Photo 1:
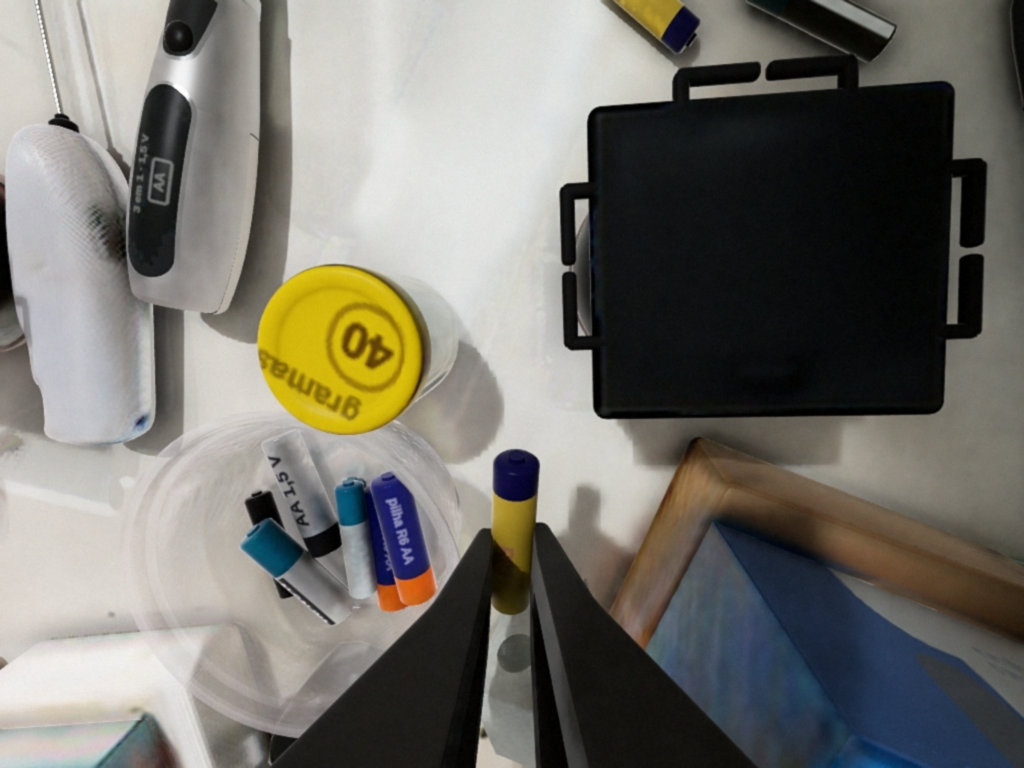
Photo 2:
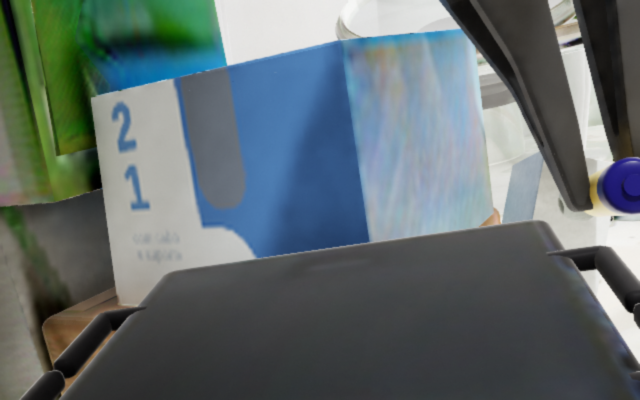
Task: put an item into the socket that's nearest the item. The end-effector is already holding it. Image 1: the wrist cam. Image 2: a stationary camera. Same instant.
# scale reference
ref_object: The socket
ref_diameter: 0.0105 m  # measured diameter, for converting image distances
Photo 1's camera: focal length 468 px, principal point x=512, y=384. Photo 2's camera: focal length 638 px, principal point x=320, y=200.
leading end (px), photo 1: x=510, y=599
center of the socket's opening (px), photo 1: x=516, y=652
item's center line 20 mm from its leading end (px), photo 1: x=513, y=536
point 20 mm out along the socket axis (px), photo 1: x=497, y=600
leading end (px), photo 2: x=598, y=195
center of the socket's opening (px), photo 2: x=578, y=201
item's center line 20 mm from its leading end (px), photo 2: x=613, y=191
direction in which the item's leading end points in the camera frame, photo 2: [0.28, 0.03, 0.96]
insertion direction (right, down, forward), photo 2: [0.02, 0.09, 1.00]
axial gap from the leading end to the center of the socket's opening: 20 mm
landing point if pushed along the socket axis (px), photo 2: x=566, y=203
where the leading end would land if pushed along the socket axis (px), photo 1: x=528, y=651
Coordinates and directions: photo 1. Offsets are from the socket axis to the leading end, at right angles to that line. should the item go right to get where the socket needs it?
no
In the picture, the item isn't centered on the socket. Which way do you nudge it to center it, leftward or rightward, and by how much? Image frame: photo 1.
Leftward, 3 mm
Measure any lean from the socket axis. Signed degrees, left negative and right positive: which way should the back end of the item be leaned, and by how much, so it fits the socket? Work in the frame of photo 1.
-15°
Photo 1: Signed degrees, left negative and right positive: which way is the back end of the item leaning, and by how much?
+15°
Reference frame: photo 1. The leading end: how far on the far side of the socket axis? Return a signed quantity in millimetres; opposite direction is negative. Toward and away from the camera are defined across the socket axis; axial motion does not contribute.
-1
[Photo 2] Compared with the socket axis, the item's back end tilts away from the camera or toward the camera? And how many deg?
toward, 15°
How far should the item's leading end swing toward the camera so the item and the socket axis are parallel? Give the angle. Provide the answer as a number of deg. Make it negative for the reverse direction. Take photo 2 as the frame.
15
